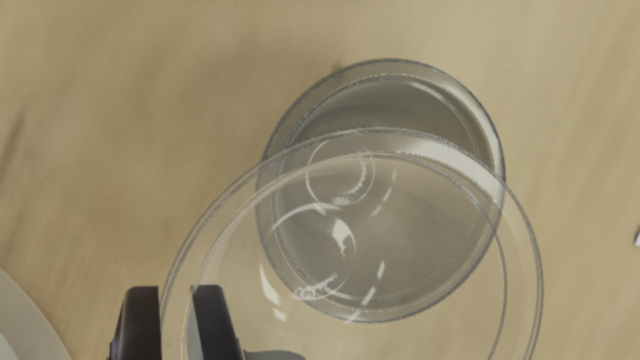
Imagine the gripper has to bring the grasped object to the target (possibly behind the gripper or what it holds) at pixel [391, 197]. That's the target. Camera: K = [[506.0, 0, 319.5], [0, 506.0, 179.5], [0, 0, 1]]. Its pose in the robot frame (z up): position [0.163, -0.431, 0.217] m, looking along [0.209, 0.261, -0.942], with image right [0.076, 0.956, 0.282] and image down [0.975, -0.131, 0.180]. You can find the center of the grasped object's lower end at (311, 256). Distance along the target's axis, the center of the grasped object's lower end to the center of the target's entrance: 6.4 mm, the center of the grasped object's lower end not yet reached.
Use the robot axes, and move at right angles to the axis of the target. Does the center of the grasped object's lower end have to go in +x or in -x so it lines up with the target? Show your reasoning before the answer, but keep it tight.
Move right ≈ 31.3 mm, along [0.08, 1.00, 0.00]
Move down in the image ≈ -16.9 mm, along [1.00, -0.08, 0.00]
x: 31.3 × 0.08 + -16.9 × 1.0 = -14.4 mm
Final answer: -x
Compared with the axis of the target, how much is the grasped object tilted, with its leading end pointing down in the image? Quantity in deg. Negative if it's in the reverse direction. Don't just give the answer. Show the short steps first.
Leading end at (311, 256)
50 mm back along its center line: (365, 326)
If it were straight, that would be at (366, 323)
The difference has a component of 3.0 px down in the image
At about 3.83 px/mm, that's 3.0 / 3.83 = 0.8 mm
Its rear end leans asin(0.8 / 50) = 1° that way, so its leading end points up in the image
Final answer: -1
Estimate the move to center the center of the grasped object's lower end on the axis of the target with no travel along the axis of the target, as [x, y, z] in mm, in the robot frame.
[-14.4, 32.6, 0.0]
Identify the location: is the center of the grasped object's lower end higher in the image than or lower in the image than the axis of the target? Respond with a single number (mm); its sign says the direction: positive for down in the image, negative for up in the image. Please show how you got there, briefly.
Leading end at (311, 256), target at (391, 197)
Gap along the axis ≈ 6.4 mm
Pushed straight in, it lands at (306, 250)
Its miss has a component of 46.3 px down in the image
Scale that way ≈ 2.74 px/mm
Offset = 46.3 / 2.74 = 16.9 mm
Final answer: +16.9
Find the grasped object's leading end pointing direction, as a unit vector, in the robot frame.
[-0.02, 0.00, -1.00]
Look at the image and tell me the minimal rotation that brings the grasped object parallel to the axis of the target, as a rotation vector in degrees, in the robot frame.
[0, -1, 0]
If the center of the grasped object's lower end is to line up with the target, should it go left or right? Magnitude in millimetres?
Right, 31.3 mm
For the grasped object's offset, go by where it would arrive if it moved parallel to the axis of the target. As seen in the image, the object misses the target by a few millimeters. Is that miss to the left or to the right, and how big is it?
To the left, 31.3 mm
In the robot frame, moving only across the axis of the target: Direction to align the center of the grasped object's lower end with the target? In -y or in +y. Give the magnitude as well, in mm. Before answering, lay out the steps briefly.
Move right ≈ 31.3 mm, along [0.08, 1.00, 0.00]
Move down in the image ≈ -16.9 mm, along [1.00, -0.08, 0.00]
y: 31.3 × 1.0 + -16.9 × -0.08 = 32.7 mm
Final answer: +y, 32.7 mm
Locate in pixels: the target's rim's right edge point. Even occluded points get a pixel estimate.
(494, 190)
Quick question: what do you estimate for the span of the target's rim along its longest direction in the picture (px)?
238 px
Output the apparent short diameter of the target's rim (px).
213 px
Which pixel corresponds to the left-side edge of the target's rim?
(273, 205)
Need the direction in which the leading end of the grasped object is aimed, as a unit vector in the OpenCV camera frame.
[-0.28, -0.20, 0.94]
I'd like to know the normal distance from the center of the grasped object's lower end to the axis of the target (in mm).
35.6 mm
